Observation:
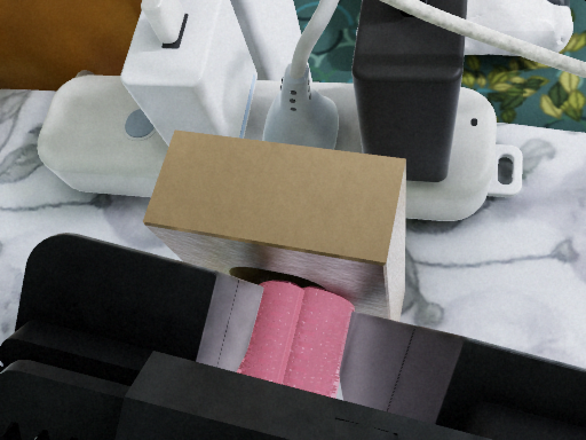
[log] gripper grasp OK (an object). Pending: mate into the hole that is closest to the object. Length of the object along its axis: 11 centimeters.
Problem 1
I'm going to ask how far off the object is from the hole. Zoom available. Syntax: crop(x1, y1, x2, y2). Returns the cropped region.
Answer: crop(160, 150, 450, 440)
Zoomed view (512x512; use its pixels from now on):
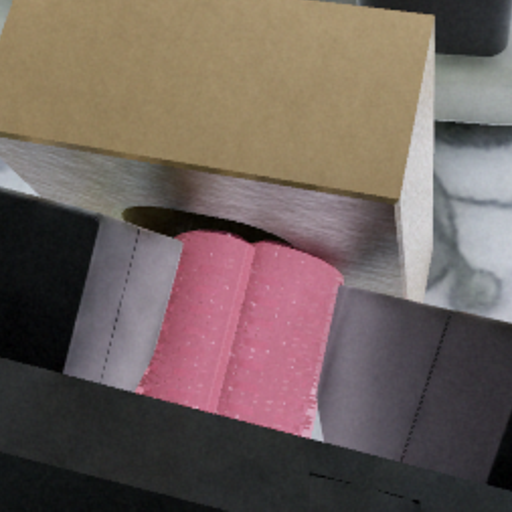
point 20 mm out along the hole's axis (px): (180, 364)
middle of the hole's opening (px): (211, 238)
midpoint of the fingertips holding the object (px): (263, 289)
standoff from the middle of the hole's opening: 0.5 mm

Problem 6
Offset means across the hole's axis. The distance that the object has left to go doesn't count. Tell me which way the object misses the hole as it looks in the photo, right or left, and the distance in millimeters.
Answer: Right, 8.0 millimeters

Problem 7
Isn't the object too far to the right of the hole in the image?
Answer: Yes

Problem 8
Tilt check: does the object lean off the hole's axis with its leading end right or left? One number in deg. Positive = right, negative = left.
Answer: 1

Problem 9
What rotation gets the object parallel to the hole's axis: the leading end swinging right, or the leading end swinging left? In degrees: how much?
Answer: left, 1 degree
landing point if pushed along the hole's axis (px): (260, 253)
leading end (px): (259, 256)
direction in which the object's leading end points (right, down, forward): [0.24, -0.90, 0.36]

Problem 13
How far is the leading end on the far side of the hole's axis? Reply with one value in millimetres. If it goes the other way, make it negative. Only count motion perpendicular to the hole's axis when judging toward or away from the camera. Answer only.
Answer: 1.7
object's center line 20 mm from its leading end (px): (229, 381)

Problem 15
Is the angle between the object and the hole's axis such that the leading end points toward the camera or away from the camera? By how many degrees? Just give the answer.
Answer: away, 1 degree
